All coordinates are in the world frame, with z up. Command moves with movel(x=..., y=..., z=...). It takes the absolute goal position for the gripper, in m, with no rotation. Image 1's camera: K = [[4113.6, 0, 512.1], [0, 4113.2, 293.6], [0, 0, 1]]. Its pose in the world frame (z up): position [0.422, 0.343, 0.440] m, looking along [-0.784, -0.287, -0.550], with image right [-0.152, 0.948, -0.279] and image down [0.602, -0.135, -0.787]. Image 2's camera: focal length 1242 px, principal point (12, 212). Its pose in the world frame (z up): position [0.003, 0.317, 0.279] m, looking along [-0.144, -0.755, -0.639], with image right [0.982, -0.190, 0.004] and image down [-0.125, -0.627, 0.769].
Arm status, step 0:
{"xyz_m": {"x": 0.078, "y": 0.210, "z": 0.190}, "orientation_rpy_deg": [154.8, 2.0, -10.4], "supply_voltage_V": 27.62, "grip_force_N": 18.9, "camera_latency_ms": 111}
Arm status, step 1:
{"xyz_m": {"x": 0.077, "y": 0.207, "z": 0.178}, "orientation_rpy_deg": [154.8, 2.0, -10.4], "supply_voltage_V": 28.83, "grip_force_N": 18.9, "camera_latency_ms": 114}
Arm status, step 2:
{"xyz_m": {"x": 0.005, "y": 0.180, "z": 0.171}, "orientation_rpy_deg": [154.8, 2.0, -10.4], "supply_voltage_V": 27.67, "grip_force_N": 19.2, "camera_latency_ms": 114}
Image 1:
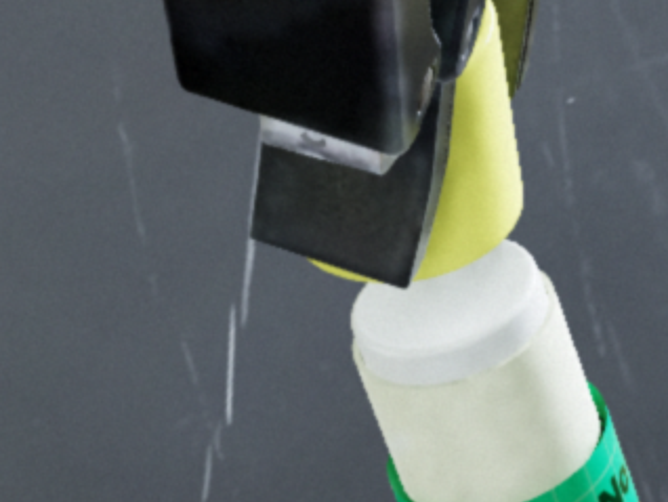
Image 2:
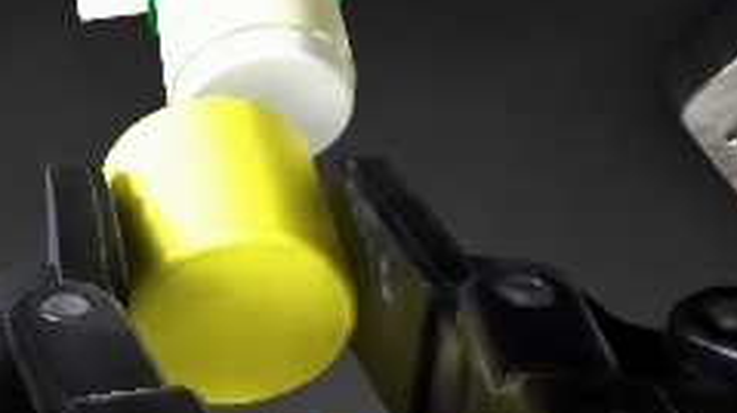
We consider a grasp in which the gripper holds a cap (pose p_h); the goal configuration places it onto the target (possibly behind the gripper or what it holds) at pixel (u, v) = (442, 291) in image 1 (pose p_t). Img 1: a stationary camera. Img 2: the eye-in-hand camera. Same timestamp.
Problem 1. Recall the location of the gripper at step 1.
{"x": 0.077, "y": 0.207, "z": 0.178}
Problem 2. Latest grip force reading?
19.2 N
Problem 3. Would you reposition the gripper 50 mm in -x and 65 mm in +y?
movel(x=-0.045, y=0.245, z=0.171)
